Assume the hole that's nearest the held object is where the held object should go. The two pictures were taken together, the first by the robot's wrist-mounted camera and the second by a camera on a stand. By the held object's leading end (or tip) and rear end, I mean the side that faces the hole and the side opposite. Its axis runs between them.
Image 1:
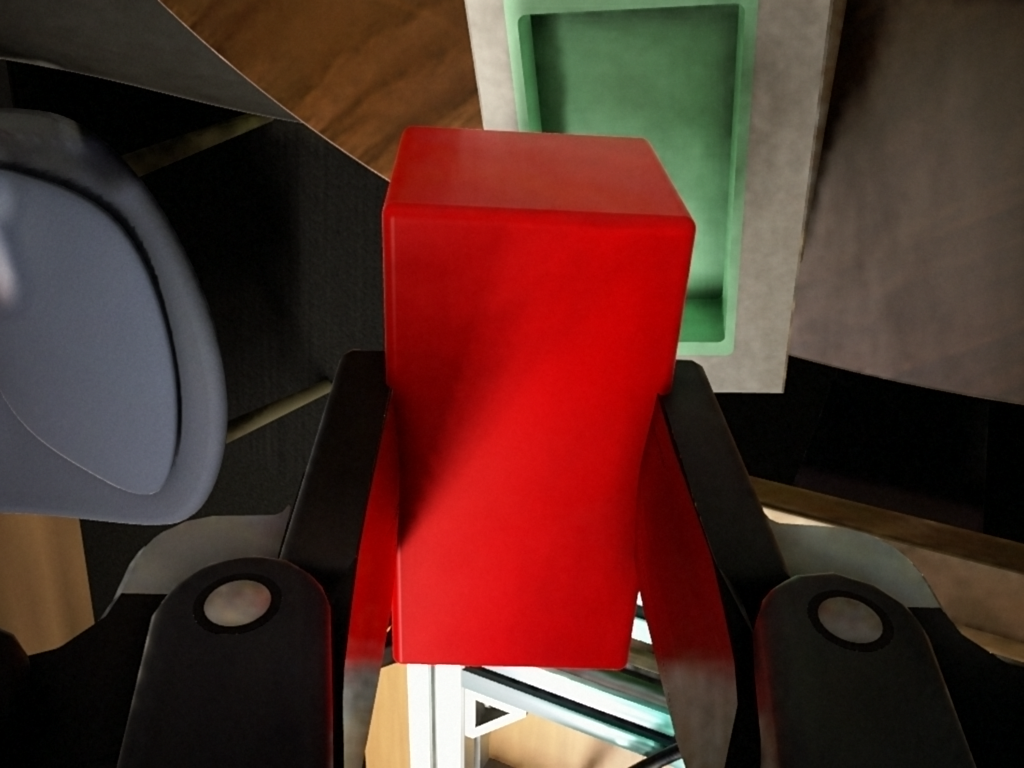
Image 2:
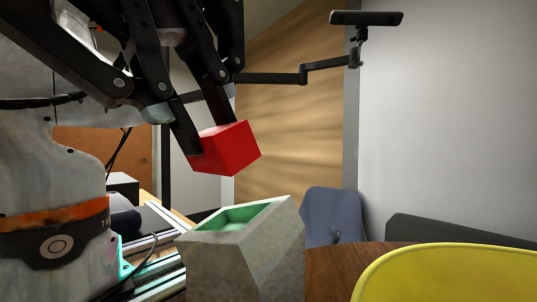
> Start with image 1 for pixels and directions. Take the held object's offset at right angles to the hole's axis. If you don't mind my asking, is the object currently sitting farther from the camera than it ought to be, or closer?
farther
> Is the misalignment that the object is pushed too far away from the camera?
Yes
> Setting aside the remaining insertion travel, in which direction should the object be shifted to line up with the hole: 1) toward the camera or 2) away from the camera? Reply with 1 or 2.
1
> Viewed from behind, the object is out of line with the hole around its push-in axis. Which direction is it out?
Clockwise
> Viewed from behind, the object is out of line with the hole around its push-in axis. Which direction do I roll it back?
Counterclockwise
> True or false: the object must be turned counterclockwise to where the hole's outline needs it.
True
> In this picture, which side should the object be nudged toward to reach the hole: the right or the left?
It should be nudged toward the right.
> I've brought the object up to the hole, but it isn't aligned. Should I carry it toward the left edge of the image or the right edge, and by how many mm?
The right edge, 14 mm
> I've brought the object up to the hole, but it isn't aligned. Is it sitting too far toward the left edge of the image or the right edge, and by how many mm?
The left edge, 14 mm
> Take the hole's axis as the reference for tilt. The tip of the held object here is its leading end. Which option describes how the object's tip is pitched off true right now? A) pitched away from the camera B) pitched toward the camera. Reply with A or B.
A
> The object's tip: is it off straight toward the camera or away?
Away, by 15°.
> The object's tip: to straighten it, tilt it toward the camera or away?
Toward, by 15°.
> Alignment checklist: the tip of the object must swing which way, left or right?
right
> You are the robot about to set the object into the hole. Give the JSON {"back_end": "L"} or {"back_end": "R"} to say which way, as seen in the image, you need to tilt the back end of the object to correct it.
{"back_end": "L"}
